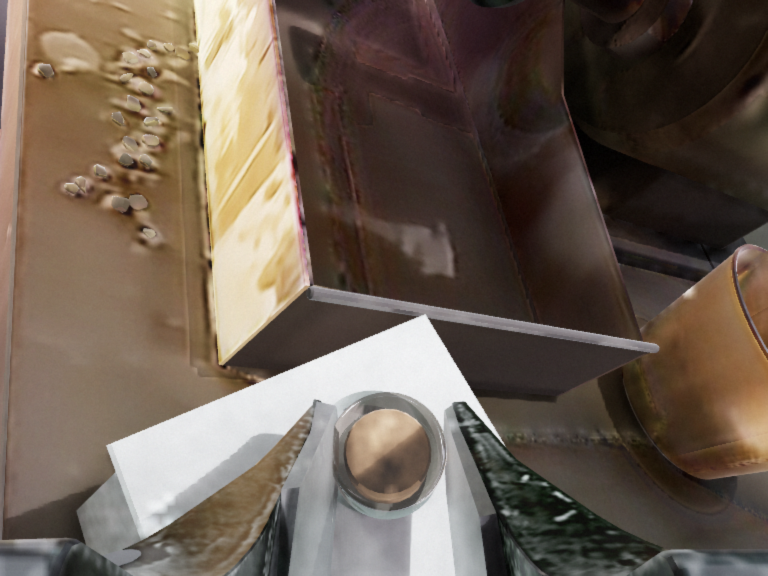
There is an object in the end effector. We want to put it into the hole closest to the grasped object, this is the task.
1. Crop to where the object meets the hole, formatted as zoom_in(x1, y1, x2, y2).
zoom_in(260, 276, 560, 576)
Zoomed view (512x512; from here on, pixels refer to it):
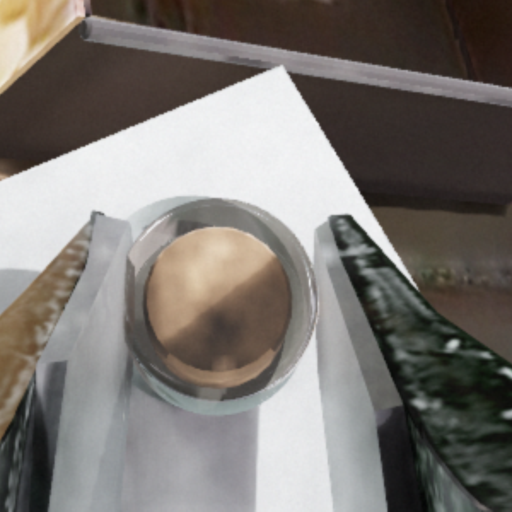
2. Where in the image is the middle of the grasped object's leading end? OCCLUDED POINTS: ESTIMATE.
[216, 319]
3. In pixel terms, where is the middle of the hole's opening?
[198, 297]
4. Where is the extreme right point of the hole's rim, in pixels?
[303, 303]
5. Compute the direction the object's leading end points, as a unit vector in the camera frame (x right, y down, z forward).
[-0.01, 0.41, 0.91]
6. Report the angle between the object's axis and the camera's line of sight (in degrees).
10 degrees
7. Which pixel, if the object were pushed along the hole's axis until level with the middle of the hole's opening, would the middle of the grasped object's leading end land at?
[210, 326]
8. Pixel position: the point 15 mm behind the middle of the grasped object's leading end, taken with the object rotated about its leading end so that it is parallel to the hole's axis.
[240, 284]
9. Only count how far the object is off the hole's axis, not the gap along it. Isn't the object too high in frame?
No
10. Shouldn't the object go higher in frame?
Yes
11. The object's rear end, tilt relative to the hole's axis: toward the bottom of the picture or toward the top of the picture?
Down
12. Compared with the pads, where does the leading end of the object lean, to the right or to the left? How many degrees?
Left, 1 degree
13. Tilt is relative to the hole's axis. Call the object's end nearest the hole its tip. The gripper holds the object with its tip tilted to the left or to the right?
The tip is tilted to the right.
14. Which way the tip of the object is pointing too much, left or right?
It points too much to the right.
